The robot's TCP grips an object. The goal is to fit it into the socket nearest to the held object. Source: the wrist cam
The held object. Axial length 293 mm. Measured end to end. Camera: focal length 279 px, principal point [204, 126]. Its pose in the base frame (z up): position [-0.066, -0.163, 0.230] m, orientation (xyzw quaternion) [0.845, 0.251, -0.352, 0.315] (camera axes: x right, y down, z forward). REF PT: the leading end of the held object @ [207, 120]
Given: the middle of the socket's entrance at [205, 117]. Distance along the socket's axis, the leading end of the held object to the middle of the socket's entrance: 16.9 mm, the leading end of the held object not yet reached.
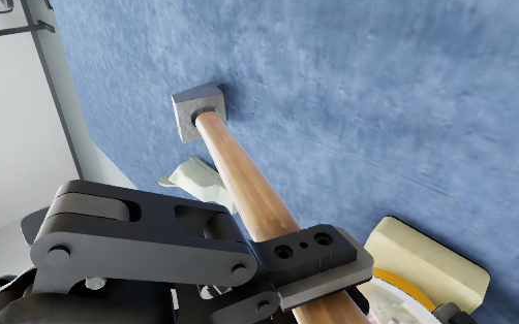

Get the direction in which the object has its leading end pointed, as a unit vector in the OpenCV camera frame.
[-0.18, -0.34, 0.92]

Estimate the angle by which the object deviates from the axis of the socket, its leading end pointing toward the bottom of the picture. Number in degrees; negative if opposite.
1

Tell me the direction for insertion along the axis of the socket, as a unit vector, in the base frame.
[-0.76, -0.45, -0.46]

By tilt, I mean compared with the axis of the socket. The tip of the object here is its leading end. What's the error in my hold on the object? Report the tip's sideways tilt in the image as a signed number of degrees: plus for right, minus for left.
2°

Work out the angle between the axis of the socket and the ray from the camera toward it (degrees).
23

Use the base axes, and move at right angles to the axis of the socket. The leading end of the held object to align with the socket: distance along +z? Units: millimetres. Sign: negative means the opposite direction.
-1

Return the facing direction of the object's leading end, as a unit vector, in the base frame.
[-0.74, -0.46, -0.49]

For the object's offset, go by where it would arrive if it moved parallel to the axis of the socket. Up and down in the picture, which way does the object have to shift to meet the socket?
Down

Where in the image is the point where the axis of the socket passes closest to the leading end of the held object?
[208, 122]

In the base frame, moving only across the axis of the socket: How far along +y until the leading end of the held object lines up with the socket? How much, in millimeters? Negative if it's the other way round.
-2
